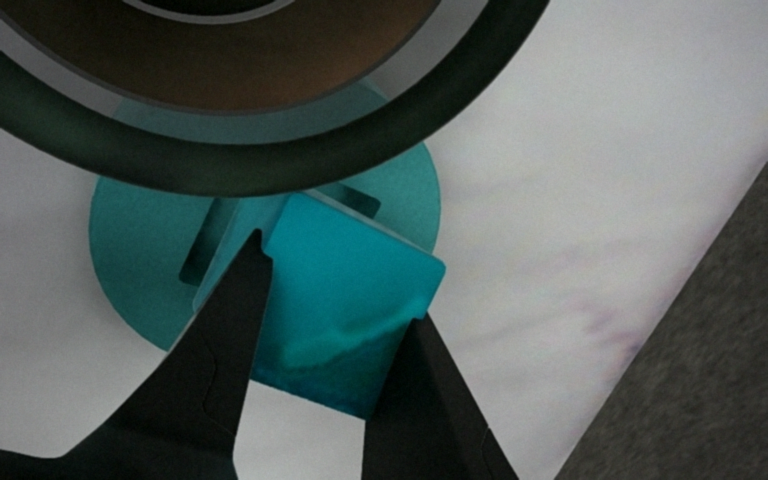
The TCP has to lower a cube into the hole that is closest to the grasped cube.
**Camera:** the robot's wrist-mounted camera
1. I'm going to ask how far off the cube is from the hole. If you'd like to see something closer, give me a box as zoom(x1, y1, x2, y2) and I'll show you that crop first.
zoom(50, 30, 500, 480)
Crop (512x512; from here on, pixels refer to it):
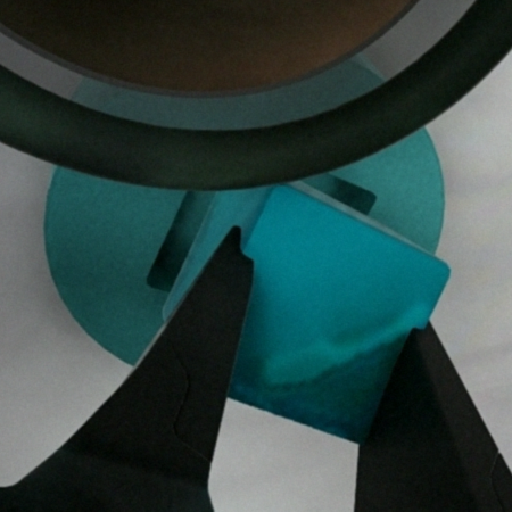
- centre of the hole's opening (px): (260, 238)
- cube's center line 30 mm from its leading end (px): (313, 299)
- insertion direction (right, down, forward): [-0.30, -0.51, 0.81]
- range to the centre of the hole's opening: 17.6 cm
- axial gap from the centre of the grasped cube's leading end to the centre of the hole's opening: 13 mm
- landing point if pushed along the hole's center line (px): (264, 236)
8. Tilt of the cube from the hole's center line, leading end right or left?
left
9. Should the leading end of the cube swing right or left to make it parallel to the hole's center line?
right
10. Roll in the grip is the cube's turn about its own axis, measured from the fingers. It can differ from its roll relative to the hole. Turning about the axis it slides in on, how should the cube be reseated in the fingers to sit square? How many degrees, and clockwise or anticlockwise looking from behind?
2 degrees anticlockwise
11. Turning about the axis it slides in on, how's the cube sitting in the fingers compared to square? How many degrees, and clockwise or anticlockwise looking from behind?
2 degrees clockwise
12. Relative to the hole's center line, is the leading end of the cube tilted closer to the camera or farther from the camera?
farther
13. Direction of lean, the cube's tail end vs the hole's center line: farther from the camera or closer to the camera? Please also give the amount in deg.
closer, 19°
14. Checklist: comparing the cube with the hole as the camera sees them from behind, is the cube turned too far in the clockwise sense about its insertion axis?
Yes
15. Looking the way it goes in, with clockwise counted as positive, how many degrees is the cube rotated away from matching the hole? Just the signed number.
+4
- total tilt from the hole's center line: 21°
